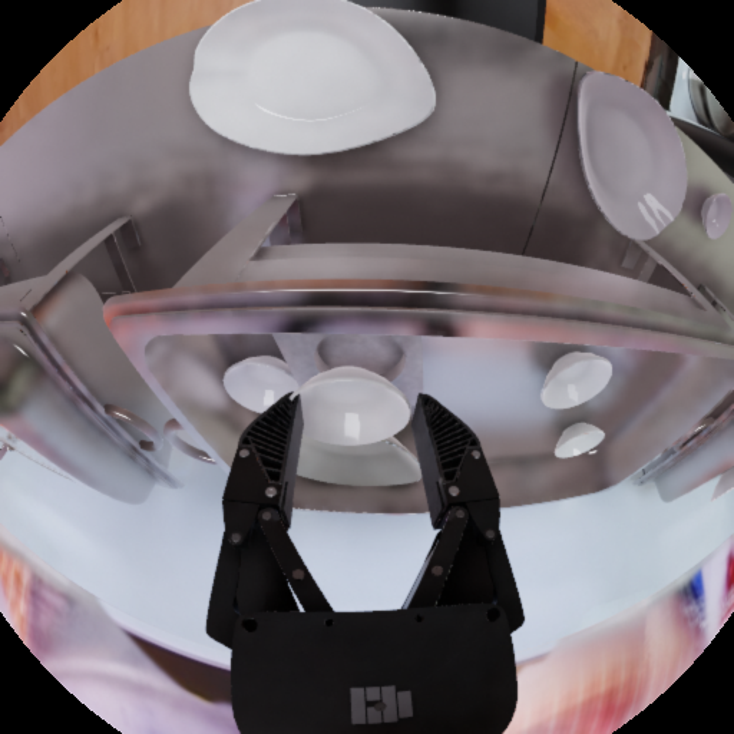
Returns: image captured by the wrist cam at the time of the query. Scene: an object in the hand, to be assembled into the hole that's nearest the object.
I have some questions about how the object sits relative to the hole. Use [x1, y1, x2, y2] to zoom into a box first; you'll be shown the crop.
[260, 280, 480, 500]
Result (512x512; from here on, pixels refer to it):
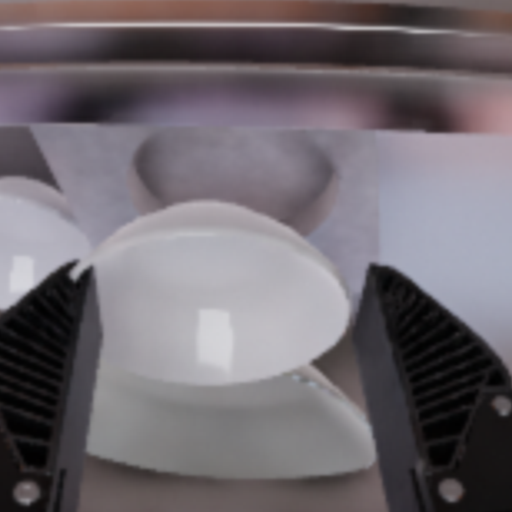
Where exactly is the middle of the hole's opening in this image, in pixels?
[231, 190]
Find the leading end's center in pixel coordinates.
[207, 244]
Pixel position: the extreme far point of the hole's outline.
[226, 253]
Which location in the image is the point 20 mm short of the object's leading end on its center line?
[206, 309]
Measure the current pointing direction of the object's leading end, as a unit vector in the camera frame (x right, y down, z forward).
[-0.03, -0.76, 0.65]
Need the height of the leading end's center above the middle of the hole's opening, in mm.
14.3 mm
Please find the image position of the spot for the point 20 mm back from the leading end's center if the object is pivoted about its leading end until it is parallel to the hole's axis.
[201, 308]
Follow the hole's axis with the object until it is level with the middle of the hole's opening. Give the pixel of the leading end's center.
[210, 203]
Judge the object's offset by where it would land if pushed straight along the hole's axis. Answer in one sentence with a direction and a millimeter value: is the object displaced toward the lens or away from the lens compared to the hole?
It is displaced 5.8 mm away from the lens.
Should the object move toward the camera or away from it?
toward
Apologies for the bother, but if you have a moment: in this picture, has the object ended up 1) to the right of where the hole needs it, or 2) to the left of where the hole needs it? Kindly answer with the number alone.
2
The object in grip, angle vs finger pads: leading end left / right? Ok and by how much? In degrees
0 degrees
